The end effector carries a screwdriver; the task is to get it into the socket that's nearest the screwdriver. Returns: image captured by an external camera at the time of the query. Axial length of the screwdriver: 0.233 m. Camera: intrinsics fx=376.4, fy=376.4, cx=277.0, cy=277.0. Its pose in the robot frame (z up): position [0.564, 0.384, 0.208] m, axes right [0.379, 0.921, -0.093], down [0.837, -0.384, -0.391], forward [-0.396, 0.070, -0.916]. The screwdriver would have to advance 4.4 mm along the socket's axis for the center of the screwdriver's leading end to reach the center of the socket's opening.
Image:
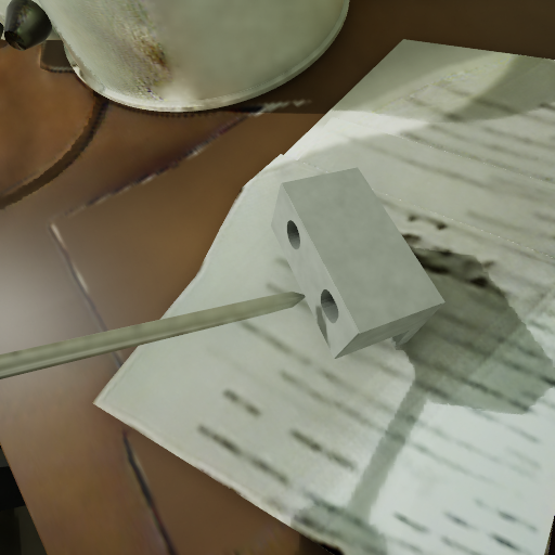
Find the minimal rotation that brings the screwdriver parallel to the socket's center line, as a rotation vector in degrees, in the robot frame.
[11, 0, 0]
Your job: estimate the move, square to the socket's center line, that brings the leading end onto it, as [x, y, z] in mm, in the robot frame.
[7.6, 1.3, 4.5]
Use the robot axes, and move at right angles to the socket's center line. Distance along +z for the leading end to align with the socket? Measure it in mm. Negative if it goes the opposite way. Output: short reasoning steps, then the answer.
Move toward the bottom of the picture ≈ 5.7 mm, along [0.95, -0.09, -0.31]
Move to the far side ≈ -6.9 mm, along [-0.33, -0.25, -0.91]
z: 5.7 × -0.31 + -6.9 × -0.91 = 4.5 mm
Answer: 4.5
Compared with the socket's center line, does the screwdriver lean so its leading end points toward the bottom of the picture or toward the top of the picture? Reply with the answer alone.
Down
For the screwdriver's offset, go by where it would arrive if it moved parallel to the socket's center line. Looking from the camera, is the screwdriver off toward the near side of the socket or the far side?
Far side
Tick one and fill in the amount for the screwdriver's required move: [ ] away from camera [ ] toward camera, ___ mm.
Toward camera, 6.9 mm
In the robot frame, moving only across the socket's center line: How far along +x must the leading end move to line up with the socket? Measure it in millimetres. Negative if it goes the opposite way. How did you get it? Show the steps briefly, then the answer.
Move toward the bottom of the picture ≈ 5.7 mm, along [0.95, -0.09, -0.31]
Move to the far side ≈ -6.9 mm, along [-0.33, -0.25, -0.91]
x: 5.7 × 0.95 + -6.9 × -0.33 = 7.7 mm
Answer: 7.7
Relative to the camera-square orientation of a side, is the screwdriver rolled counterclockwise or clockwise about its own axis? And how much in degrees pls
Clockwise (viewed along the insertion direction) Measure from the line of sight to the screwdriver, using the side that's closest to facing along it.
Can't tell exactly from this view: probably between 1° clockwise and 32° counterclockwise. A closer look or another angle would help.
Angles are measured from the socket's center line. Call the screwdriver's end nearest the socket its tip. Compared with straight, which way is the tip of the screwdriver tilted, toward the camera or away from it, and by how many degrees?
Away from the camera, 10°
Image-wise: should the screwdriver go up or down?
Down
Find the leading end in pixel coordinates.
(304, 296)
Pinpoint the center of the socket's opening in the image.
(329, 306)
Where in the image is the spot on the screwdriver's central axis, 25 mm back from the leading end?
(237, 312)
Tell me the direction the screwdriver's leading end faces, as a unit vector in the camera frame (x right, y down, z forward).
[0.86, -0.17, 0.47]
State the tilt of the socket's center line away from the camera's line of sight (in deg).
66
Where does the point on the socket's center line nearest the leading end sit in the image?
(317, 310)
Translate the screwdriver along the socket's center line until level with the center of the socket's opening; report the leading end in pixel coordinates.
(315, 292)
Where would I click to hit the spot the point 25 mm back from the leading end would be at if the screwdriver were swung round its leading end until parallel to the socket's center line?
(234, 318)
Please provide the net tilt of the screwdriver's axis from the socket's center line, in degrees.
11
